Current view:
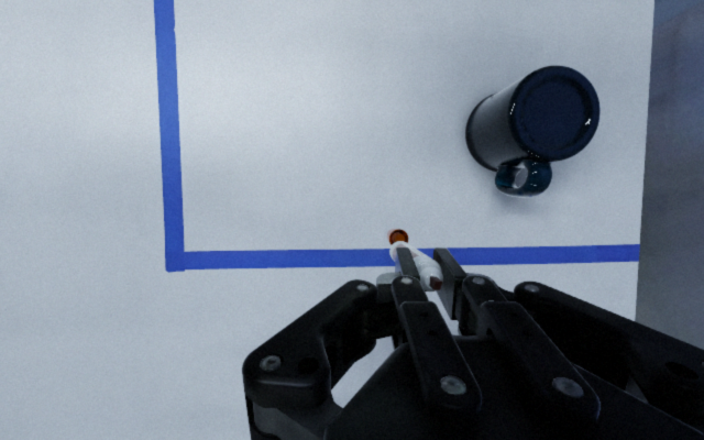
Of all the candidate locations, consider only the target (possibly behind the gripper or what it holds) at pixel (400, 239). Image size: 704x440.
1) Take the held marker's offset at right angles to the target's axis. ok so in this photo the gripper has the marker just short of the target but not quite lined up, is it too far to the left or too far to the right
too far to the left
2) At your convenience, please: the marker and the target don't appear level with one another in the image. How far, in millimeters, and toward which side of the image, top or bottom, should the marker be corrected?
Toward the top, 5.5 mm
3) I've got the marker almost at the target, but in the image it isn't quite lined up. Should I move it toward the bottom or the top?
top
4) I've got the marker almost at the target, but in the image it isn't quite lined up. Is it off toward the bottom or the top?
bottom
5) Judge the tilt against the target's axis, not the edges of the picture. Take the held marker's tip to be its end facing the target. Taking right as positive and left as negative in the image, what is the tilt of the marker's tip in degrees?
4°
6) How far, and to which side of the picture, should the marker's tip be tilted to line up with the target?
4° to the left
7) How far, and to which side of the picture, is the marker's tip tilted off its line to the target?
4° to the right
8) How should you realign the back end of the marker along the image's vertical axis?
Tilt it down
